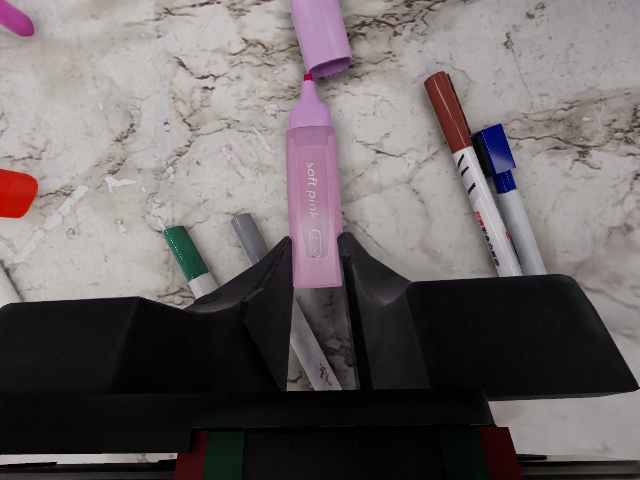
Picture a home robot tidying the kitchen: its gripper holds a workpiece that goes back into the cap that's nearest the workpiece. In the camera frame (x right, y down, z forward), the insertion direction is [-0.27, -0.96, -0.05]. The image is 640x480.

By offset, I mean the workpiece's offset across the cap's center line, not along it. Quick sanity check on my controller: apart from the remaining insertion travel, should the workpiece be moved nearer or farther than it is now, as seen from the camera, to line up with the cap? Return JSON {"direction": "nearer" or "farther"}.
{"direction": "farther"}
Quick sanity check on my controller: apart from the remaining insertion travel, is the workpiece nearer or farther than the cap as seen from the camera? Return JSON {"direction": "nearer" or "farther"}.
{"direction": "nearer"}
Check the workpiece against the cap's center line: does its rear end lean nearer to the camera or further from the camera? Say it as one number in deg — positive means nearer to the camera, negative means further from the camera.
9
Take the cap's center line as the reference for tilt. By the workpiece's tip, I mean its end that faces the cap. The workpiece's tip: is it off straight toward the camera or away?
Away, by 9°.
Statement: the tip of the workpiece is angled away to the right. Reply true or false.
true
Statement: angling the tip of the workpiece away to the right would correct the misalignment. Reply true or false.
false
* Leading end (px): (307, 73)
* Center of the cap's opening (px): (330, 67)
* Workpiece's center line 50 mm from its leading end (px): (312, 169)
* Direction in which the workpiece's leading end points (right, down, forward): [-0.05, -1.00, 0.08]
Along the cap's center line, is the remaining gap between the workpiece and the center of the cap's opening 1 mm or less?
Yes
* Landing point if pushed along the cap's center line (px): (307, 72)
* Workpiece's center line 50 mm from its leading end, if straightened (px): (333, 168)
